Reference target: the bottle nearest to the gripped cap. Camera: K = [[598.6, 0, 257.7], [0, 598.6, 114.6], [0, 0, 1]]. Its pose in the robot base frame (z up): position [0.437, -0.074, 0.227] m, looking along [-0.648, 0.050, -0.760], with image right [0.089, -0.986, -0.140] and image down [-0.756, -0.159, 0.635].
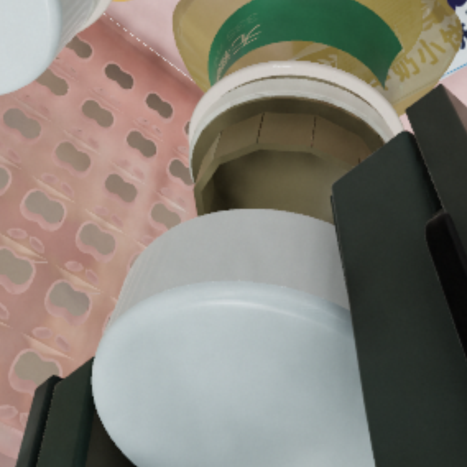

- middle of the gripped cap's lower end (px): (269, 332)
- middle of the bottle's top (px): (286, 214)
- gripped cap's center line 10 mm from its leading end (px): (258, 401)
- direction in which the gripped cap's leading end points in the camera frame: [0.15, -0.45, 0.88]
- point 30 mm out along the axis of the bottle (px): (263, 384)
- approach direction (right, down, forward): [0.14, -0.63, 0.76]
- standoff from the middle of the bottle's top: 27.9 mm
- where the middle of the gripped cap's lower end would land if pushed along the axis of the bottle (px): (291, 176)
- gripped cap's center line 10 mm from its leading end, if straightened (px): (259, 412)

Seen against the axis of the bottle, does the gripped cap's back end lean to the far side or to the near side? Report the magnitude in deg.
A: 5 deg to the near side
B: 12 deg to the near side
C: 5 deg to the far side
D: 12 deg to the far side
B

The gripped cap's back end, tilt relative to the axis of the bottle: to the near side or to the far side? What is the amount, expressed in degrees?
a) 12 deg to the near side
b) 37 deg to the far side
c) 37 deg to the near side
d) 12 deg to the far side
a

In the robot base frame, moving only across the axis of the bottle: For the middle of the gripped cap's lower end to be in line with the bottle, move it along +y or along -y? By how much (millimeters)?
-y, 0.4 mm

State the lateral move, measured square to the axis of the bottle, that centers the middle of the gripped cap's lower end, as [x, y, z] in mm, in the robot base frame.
[-9.5, -0.4, 0.0]

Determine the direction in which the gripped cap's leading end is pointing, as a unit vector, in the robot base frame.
[-0.21, -0.03, -0.98]

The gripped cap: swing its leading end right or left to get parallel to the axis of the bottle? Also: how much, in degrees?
left, 1 deg

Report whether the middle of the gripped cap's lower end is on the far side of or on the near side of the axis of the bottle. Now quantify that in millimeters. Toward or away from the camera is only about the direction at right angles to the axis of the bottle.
near side, 9.5 mm

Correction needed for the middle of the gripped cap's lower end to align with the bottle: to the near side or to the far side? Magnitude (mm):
far side, 9.5 mm
